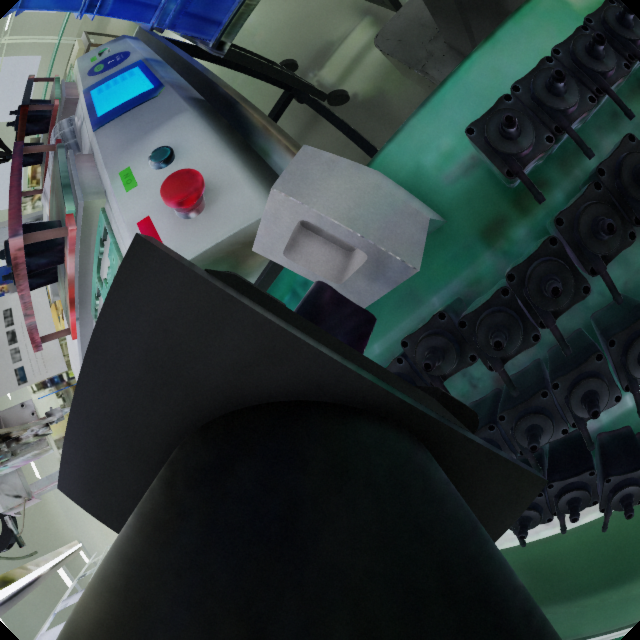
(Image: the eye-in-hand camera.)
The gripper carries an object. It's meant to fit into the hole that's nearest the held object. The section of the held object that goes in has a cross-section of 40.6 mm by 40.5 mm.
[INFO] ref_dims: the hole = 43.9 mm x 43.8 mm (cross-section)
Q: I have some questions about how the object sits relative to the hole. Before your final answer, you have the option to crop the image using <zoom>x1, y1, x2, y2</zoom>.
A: <zoom>200, 130, 450, 380</zoom>
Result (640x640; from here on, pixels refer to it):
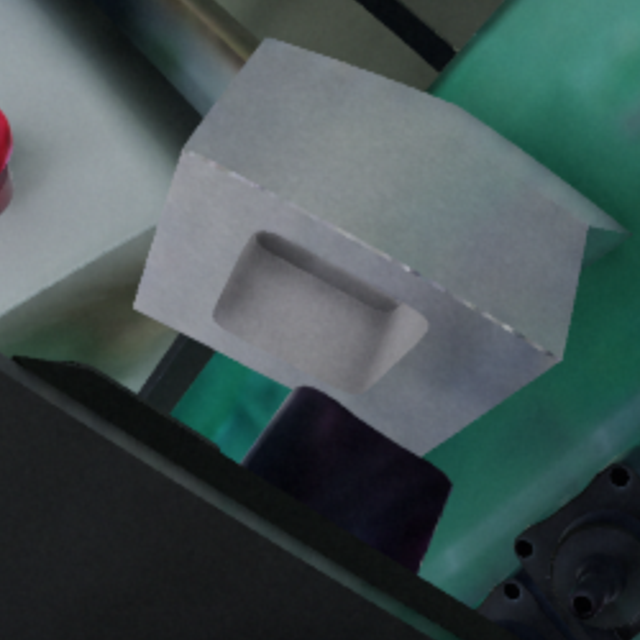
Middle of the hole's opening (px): (312, 321)
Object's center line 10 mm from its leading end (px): (329, 498)
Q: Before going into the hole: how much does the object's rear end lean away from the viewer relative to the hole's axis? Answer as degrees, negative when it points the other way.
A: -1
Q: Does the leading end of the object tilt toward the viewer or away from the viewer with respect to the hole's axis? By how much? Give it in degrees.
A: Away, 1°
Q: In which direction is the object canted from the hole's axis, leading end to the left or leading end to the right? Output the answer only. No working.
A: Right
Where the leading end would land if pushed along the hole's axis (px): (390, 353)
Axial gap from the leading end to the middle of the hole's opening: 2.99 cm
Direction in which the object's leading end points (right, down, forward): [0.46, -0.79, 0.41]
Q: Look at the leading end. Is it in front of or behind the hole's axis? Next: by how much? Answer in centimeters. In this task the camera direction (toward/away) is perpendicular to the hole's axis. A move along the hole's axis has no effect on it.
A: Behind, 0.04 cm
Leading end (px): (350, 461)
